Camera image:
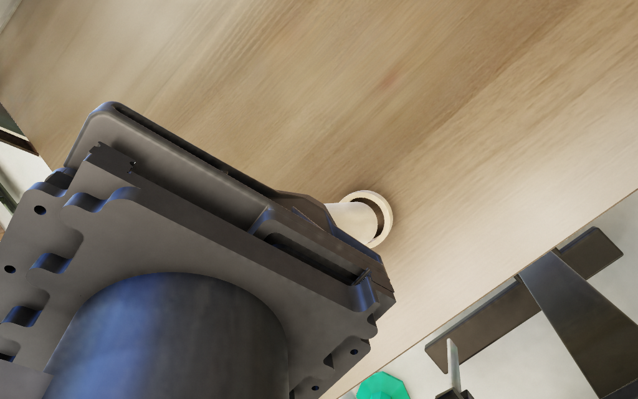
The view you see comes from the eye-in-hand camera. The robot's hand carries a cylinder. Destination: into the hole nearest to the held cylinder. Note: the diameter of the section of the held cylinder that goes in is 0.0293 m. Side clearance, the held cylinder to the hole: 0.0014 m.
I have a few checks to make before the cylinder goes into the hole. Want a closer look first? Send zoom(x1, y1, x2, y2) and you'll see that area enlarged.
zoom(300, 170, 400, 270)
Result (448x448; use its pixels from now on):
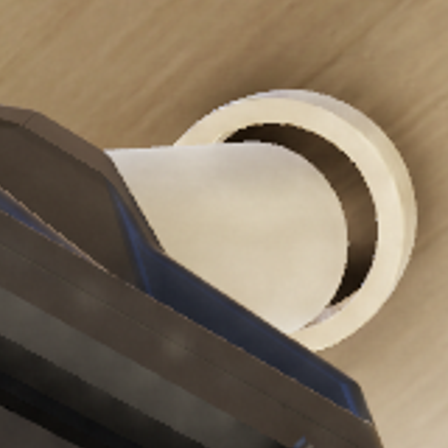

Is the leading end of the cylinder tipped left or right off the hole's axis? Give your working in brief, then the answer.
Leading end at [256, 239]
20 mm back along its center line: [199, 250]
If it were straight, that would be at [225, 262]
The difference has a component of 26.8 px left
At about 7.03 px/mm, that's 26.8 / 7.03 = 3.8 mm
Its rear end leans asin(3.8 / 20) = 11° that way, so its leading end points right
So: right

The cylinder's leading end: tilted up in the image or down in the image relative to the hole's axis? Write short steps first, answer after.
Leading end at [256, 239]
20 mm back along its center line: [199, 250]
If it were straight, that would be at [225, 262]
The difference has a component of 10.3 px up in the image
At about 7.1 px/mm, that's 10.3 / 7.1 = 1.5 mm
Its rear end leans asin(1.5 / 20) = 4° that way, so its leading end points down in the image
So: down

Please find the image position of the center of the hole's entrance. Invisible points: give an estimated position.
[273, 227]

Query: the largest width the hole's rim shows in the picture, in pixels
211 px

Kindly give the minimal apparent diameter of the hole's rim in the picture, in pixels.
201 px

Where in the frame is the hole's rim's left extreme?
[171, 222]

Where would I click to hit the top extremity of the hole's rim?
[274, 122]

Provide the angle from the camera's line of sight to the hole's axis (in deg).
15°

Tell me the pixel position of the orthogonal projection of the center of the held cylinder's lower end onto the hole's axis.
[257, 240]

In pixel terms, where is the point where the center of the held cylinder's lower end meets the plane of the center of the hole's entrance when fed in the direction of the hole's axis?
[272, 227]

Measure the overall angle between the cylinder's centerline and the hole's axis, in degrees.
12°
